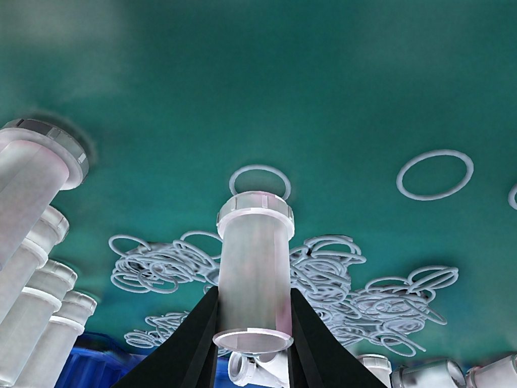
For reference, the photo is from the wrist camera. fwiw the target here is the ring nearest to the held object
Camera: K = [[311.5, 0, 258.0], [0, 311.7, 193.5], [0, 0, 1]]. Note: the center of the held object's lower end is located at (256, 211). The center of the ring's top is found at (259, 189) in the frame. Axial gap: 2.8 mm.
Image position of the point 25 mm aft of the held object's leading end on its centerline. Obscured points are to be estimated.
(254, 266)
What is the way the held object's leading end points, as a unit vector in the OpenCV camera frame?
[0.02, -0.76, 0.65]
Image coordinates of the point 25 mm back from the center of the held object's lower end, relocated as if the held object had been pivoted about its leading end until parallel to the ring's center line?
(249, 265)
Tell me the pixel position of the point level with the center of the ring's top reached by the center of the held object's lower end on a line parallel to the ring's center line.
(257, 205)
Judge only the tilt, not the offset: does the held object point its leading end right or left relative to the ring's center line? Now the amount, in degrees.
5° left
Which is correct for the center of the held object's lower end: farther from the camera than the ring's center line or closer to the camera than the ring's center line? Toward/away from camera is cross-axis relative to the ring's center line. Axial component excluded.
Farther
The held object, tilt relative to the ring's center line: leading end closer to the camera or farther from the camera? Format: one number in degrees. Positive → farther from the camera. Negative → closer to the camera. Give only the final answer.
-1
